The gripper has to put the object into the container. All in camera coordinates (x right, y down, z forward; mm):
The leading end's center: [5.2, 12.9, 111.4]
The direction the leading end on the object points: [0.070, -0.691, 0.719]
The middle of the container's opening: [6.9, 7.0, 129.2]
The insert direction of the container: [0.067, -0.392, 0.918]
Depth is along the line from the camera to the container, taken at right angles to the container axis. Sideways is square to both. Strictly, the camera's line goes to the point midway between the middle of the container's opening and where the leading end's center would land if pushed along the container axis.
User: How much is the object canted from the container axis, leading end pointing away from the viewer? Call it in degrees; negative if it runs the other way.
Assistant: -20.7
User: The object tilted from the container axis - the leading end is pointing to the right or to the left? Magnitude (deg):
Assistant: 0.0°
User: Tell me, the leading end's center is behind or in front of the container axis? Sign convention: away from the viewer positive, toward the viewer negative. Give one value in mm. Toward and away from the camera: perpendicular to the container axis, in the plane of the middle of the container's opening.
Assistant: -1.6
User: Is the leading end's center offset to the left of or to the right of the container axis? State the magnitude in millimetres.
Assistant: Left, 0.5 mm
